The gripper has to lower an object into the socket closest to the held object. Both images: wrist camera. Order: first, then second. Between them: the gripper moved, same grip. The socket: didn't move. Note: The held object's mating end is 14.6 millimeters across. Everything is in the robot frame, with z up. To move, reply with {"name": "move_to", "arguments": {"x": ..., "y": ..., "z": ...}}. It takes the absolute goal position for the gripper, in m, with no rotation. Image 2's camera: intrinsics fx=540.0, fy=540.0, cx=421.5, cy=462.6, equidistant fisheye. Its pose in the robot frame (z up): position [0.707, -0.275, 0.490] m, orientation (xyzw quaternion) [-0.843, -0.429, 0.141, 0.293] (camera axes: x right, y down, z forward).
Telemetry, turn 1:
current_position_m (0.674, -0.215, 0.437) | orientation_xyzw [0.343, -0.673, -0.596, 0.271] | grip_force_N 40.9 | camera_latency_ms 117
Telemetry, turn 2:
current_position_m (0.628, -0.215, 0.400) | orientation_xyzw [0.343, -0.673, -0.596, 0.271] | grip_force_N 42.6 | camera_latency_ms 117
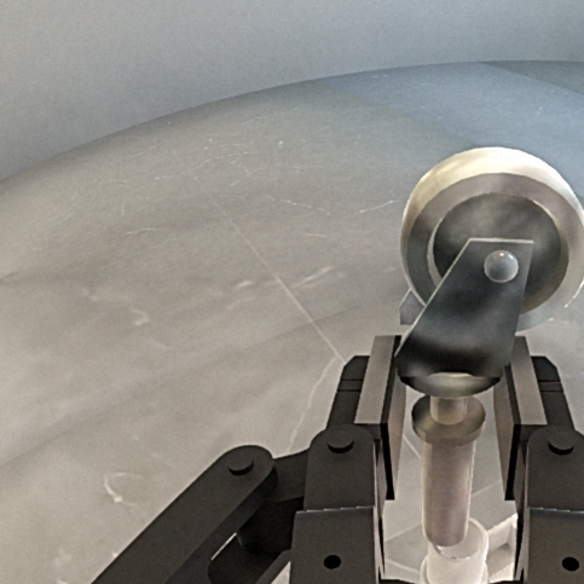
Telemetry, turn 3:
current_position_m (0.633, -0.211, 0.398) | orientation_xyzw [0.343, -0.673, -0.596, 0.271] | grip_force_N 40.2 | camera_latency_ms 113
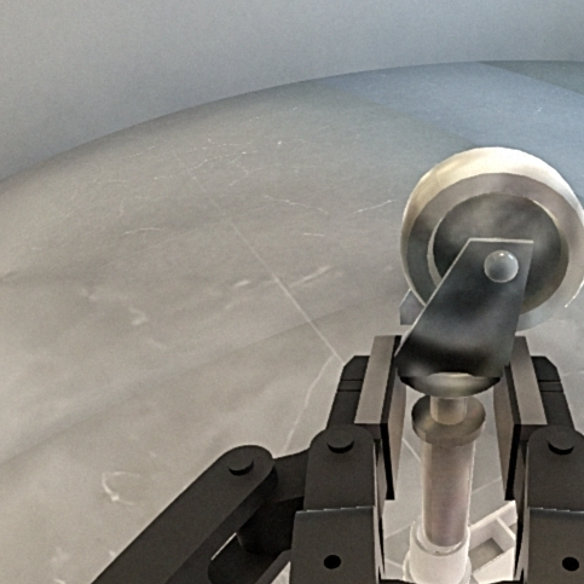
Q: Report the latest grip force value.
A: 40.2 N
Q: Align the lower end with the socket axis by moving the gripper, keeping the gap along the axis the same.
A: {"name": "move_to", "arguments": {"x": 0.631, "y": -0.211, "z": 0.398}}
